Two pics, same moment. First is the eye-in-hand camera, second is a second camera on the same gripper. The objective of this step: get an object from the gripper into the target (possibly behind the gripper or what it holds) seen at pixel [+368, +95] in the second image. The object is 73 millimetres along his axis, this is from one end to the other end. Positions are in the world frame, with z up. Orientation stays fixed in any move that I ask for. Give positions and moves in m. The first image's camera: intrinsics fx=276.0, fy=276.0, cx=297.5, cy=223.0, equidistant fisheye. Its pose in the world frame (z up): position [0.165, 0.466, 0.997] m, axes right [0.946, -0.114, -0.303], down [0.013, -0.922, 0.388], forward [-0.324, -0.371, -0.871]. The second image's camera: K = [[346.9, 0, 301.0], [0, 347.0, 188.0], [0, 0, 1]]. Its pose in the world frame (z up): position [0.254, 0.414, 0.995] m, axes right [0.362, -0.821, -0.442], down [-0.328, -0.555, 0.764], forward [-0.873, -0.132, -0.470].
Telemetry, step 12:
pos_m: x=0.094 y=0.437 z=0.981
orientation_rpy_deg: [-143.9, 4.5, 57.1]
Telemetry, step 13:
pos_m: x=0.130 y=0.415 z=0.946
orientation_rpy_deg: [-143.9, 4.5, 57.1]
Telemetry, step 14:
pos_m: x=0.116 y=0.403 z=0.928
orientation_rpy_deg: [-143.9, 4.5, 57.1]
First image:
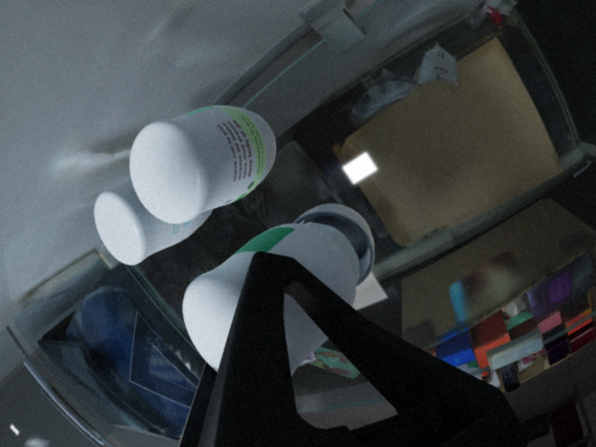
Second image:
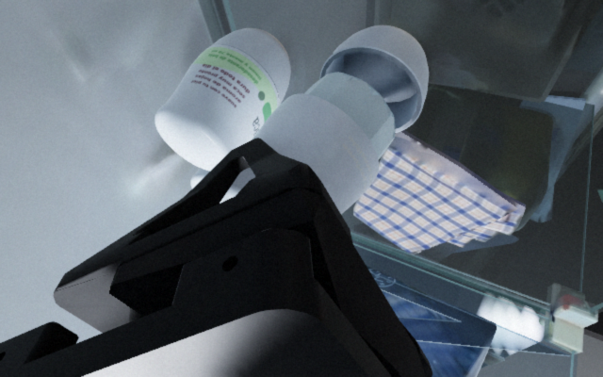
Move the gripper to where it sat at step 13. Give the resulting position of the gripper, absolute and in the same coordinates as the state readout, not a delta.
x=0.130 y=0.415 z=0.946
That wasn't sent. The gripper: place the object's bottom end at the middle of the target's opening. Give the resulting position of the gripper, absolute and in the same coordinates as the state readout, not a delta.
x=0.118 y=0.402 z=0.915
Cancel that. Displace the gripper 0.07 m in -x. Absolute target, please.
x=0.046 y=0.403 z=0.928
